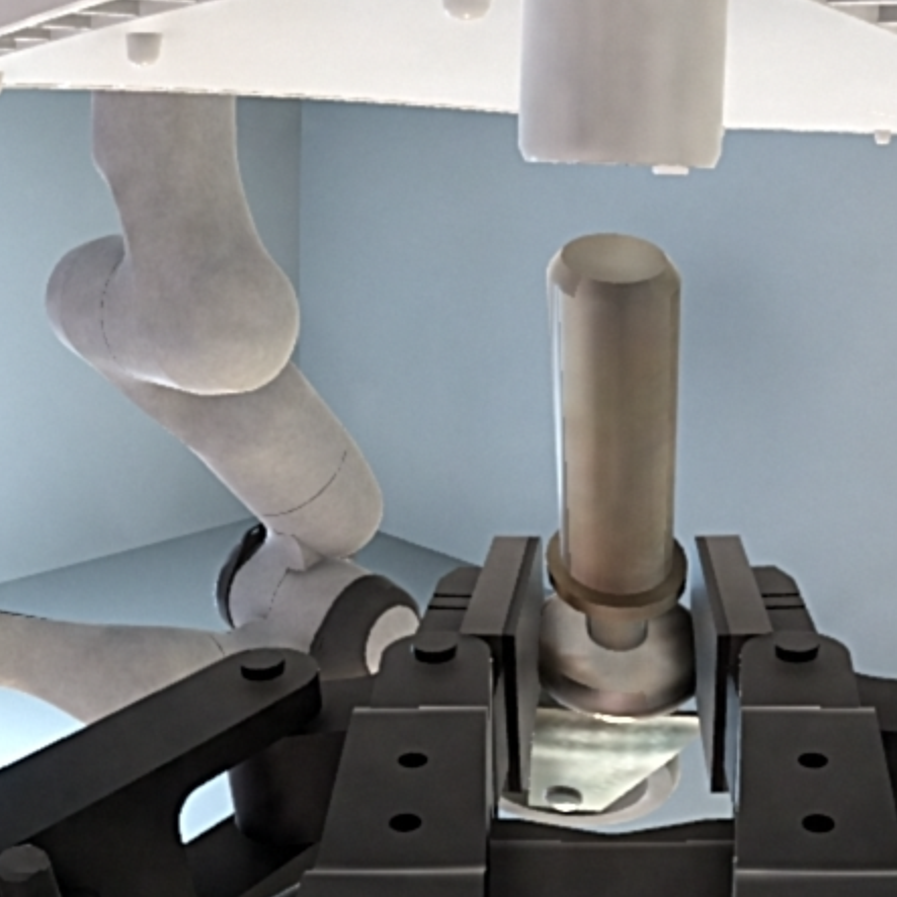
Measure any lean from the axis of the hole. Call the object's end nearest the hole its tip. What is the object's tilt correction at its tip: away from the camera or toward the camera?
The tip needs 29° away from the camera.
